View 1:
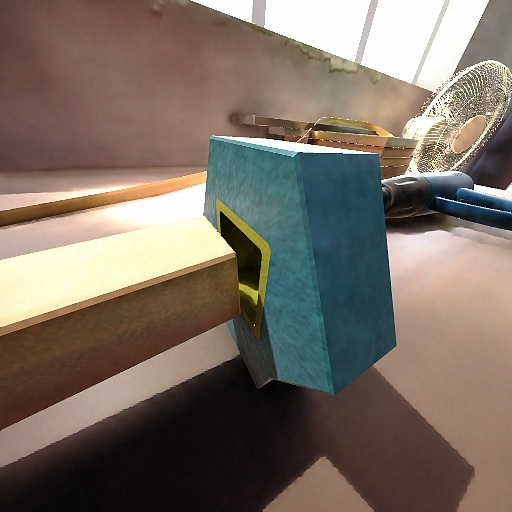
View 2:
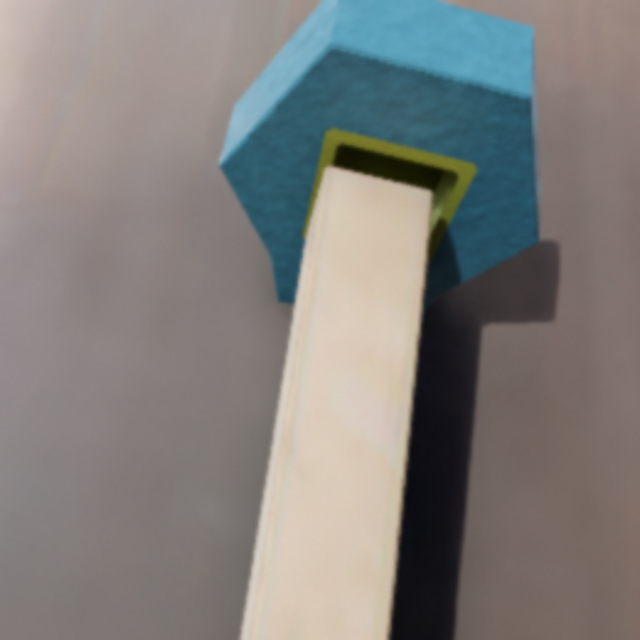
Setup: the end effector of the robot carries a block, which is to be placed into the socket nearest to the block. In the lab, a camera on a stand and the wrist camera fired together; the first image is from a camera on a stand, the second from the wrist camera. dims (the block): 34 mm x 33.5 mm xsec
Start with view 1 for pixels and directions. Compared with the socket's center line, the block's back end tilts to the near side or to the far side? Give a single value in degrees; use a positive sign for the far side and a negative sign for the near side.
1.8
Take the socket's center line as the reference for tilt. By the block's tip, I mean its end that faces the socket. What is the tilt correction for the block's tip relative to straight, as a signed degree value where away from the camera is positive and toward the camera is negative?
+1.8°
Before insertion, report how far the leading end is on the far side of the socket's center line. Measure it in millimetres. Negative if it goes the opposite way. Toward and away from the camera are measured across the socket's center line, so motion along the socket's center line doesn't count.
4
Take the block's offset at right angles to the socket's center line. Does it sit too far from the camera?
Yes.
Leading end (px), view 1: [222, 264]
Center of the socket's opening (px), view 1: [236, 266]
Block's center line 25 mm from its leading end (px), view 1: [162, 285]
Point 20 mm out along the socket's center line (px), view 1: [188, 279]
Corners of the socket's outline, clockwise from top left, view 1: [219, 209], [262, 251], [254, 327], [222, 274]
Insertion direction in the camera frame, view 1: [0.87, -0.23, 0.43]
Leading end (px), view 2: [366, 214]
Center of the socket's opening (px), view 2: [382, 206]
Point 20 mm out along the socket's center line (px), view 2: [375, 255]
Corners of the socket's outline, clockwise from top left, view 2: [337, 142], [460, 173], [418, 258], [314, 234]
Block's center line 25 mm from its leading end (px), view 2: [357, 282]
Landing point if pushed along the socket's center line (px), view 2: [367, 204]
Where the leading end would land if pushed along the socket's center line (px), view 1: [232, 262]
